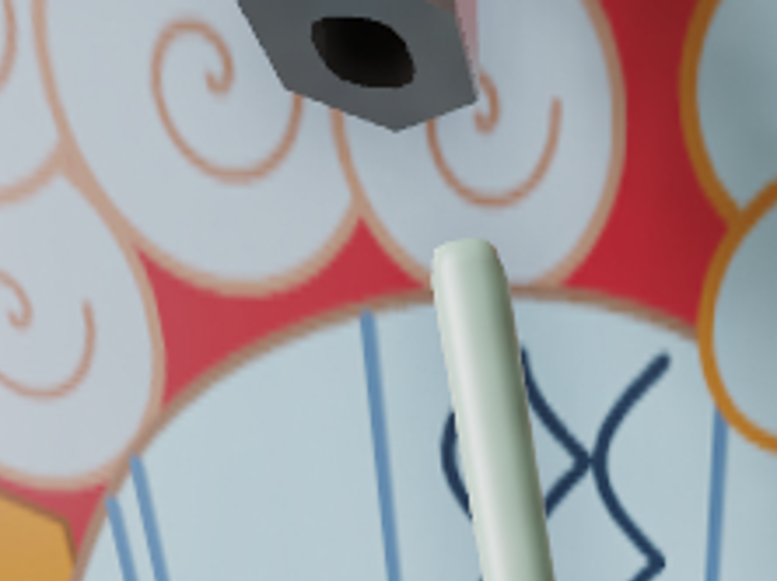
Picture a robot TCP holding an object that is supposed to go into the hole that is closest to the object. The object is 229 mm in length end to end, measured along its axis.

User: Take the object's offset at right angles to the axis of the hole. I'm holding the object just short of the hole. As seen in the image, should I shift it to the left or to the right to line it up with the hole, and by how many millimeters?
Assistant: To the left, 7.1 mm
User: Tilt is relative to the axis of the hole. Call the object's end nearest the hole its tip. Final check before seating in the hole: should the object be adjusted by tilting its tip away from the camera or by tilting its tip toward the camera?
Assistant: It should be adjusted by tilting its tip 7° toward the camera.
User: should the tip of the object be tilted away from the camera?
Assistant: no
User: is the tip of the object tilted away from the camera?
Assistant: yes
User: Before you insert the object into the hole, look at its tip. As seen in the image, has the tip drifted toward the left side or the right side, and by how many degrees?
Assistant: The left side, 9 degrees
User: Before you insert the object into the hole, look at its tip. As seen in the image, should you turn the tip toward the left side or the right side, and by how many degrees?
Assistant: The right side, 9 degrees
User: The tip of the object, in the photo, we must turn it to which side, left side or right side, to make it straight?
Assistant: right
